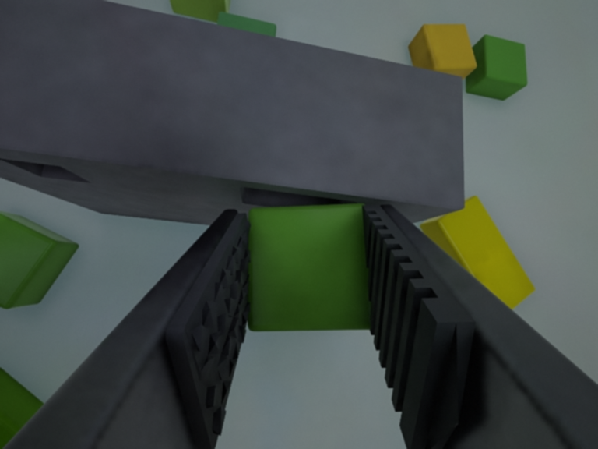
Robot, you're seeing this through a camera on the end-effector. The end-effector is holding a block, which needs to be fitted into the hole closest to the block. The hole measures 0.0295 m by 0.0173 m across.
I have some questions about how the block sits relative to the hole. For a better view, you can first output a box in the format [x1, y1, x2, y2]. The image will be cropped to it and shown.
[190, 140, 440, 390]
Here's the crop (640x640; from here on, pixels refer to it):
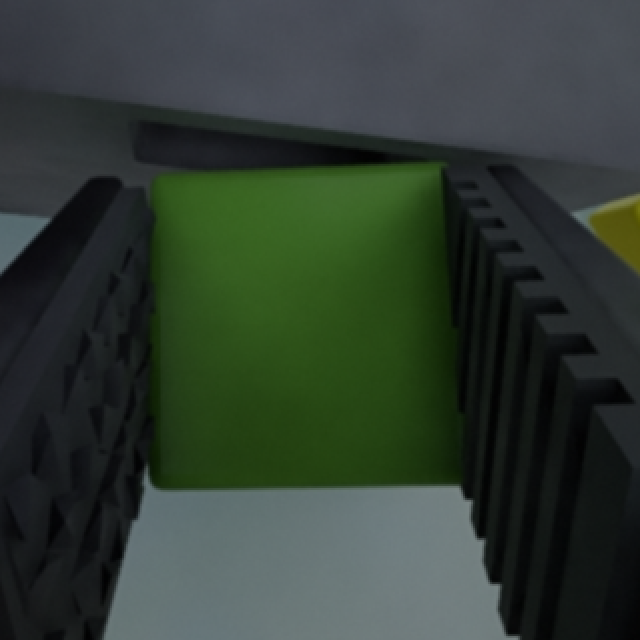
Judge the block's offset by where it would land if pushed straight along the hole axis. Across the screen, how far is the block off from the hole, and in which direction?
3.5 mm to the right
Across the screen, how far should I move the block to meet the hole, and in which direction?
3.5 mm to the left
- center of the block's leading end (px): [301, 184]
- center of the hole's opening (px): [270, 160]
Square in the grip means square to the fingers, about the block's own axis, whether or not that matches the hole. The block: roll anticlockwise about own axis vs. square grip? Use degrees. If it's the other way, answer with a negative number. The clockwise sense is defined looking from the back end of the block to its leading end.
+2
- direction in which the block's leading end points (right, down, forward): [-0.03, -0.98, 0.18]
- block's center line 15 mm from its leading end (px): [306, 329]
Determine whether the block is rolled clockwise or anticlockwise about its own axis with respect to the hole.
anticlockwise
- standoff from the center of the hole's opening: 0.25 cm
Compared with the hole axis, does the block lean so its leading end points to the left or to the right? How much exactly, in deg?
6 degrees left
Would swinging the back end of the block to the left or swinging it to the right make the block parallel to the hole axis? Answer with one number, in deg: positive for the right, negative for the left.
-6
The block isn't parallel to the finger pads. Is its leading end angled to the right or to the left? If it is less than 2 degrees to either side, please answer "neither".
neither
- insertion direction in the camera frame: [0.09, -0.98, 0.17]
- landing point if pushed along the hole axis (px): [303, 161]
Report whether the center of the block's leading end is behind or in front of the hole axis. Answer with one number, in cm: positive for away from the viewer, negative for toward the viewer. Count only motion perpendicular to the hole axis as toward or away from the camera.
-0.09
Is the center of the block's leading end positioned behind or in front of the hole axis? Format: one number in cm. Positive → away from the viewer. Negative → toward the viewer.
-0.09
